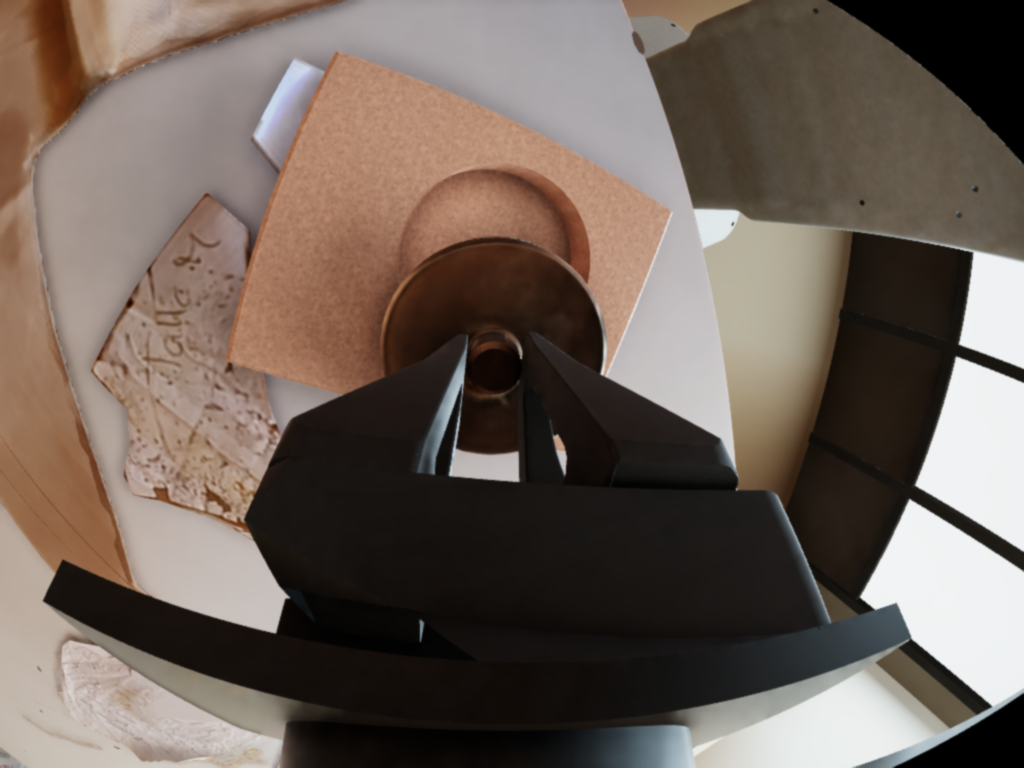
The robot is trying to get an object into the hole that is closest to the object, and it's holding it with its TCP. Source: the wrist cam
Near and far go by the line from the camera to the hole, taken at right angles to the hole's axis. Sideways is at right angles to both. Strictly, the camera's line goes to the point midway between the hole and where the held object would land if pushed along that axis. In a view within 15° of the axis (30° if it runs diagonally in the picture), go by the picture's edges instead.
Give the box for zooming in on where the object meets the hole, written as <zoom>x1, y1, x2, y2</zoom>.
<zoom>150, 0, 720, 570</zoom>
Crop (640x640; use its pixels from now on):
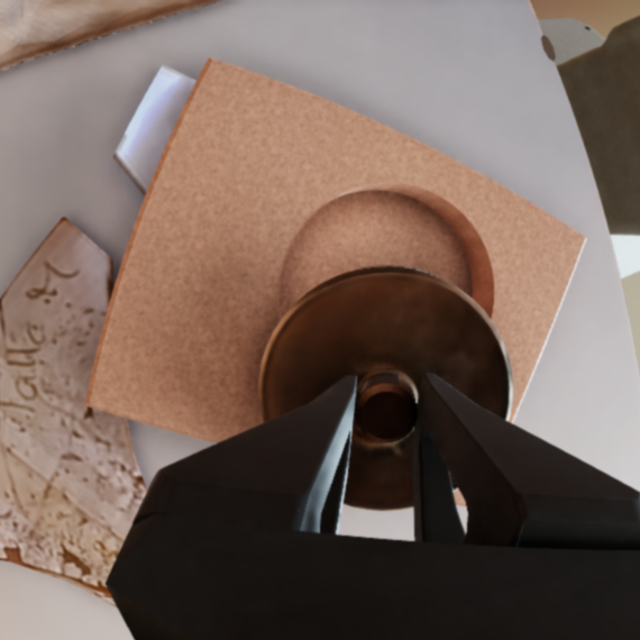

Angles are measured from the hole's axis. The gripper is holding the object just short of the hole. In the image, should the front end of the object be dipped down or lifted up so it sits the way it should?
down

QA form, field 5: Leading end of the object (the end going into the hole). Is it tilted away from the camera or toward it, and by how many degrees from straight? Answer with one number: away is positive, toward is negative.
14°

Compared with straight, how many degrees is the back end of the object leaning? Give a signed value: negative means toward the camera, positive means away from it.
-14°

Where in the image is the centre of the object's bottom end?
[385, 385]

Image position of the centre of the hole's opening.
[392, 295]

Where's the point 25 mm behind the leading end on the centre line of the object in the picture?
[386, 412]

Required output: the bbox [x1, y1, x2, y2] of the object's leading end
[268, 264, 502, 491]

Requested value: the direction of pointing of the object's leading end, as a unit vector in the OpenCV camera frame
[-0.05, -0.35, 0.93]

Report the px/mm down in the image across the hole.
3.3

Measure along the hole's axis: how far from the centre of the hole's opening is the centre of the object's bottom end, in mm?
11 mm

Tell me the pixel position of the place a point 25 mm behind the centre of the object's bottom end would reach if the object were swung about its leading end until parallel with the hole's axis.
[414, 408]

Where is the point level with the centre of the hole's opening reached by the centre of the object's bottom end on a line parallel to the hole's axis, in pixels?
[375, 376]
